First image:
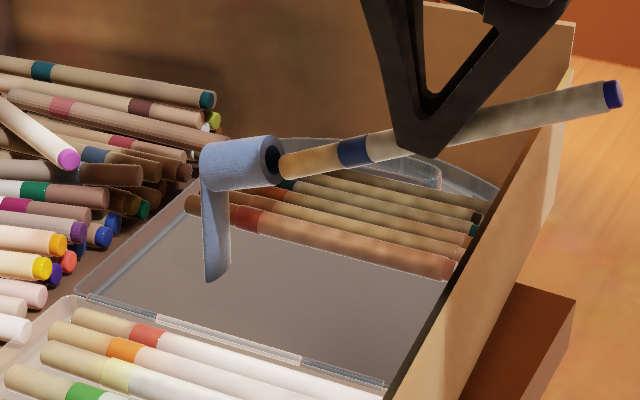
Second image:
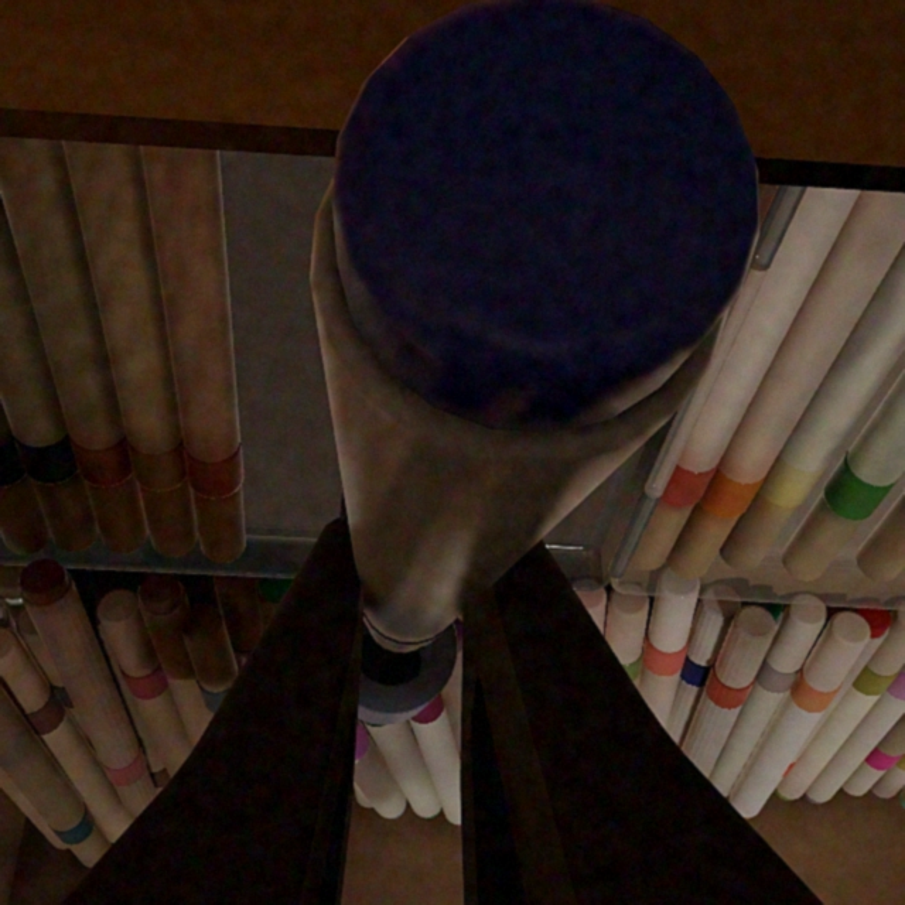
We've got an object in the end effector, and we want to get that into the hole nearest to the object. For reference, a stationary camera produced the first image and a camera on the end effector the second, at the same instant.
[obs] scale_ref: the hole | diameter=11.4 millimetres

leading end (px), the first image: (284, 167)
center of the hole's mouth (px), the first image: (273, 159)
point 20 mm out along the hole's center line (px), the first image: (318, 154)
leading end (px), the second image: (401, 617)
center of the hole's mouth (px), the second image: (392, 645)
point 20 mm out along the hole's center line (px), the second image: (399, 624)
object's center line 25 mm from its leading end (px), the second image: (406, 602)
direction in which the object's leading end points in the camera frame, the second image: [-0.07, 0.23, 0.97]
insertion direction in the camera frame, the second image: [-0.10, 0.31, 0.95]
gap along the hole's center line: 4.4 mm
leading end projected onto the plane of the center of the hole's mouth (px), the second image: (400, 622)
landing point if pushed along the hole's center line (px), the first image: (274, 169)
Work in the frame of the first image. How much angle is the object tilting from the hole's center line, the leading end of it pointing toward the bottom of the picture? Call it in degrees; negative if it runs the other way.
+5
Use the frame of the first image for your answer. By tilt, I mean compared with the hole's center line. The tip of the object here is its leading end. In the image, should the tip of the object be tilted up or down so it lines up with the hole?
up
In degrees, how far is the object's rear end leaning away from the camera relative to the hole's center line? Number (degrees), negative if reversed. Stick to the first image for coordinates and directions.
0
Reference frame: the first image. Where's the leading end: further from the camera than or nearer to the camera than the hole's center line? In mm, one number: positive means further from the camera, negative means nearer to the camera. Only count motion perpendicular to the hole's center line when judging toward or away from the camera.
+0.3
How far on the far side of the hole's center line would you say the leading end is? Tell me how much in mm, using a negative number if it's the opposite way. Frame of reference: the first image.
+0.3
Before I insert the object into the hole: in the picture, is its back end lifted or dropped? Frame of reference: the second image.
Dropped
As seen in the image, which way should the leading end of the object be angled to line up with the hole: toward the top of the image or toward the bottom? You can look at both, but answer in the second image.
bottom
